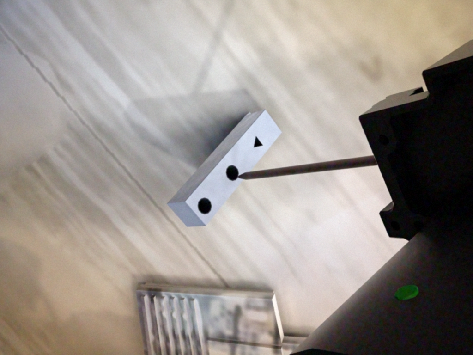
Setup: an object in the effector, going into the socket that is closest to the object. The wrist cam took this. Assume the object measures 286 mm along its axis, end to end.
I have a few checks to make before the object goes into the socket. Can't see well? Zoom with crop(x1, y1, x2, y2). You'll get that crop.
crop(180, 130, 280, 230)
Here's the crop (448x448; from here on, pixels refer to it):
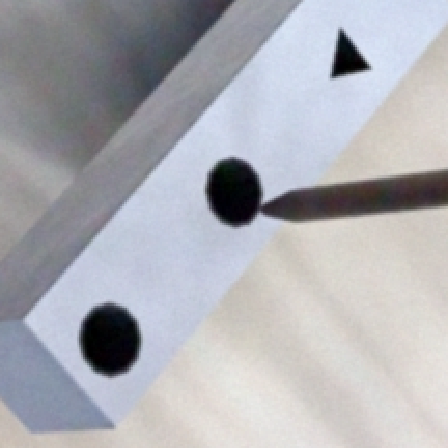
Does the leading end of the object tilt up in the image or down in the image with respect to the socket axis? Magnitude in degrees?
Up, 2°
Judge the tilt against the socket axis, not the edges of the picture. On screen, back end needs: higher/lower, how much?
Higher, 2°
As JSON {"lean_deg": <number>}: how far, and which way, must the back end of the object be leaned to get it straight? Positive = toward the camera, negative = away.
{"lean_deg": -4}
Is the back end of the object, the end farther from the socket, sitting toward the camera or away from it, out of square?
Toward the camera
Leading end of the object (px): (263, 210)
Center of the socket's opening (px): (234, 192)
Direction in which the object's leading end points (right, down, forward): [-0.54, 0.07, 0.84]
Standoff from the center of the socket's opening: 6 mm
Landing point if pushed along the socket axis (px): (237, 214)
